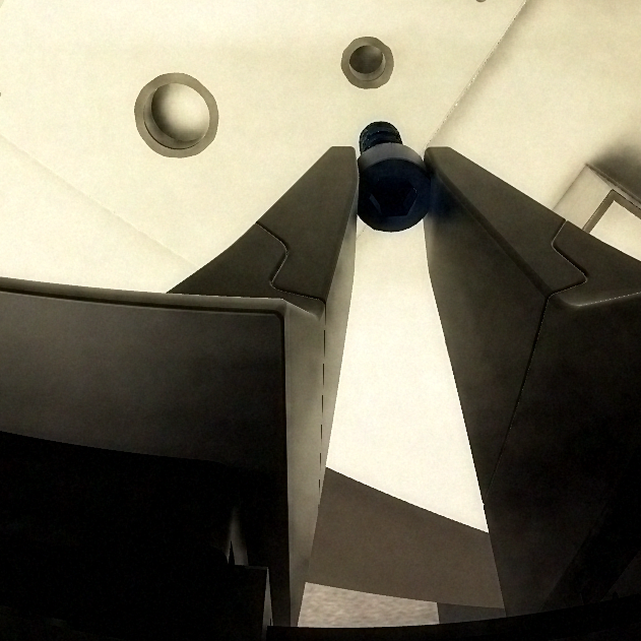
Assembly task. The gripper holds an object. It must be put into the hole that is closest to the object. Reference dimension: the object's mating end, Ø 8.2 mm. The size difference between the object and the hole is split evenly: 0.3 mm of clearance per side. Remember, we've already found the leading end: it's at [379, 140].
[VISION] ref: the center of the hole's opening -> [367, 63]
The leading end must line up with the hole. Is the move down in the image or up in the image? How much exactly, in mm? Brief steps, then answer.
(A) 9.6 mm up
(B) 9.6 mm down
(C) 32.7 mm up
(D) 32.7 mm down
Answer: Leading end at [379, 140], hole at [367, 63]
Gap along the axis ≈ 32.2 mm
Pushed straight in, it lands at [370, 102]
Its miss has a component of 38.9 px down in the image
Scale that way ≈ 4.07 px/mm
Offset = 38.9 / 4.07 = 9.6 mm
Answer: A
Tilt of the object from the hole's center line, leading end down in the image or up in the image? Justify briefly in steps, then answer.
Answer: Leading end at [379, 140]
20 mm back along its center line: [388, 177]
If it were straight, that would be at [387, 174]
The difference has a component of 3.3 px down in the image
At about 5.63 px/mm, that's 3.3 / 5.63 = 0.6 mm
Its rear end leans asin(0.6 / 20) = 2° that way, so its leading end points up in the image
Answer: Up
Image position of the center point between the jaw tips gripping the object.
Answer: [379, 176]
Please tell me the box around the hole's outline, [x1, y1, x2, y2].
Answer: [349, 45, 385, 81]
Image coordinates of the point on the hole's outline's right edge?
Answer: [386, 63]
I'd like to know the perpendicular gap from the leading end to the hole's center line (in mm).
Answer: 9.6 mm
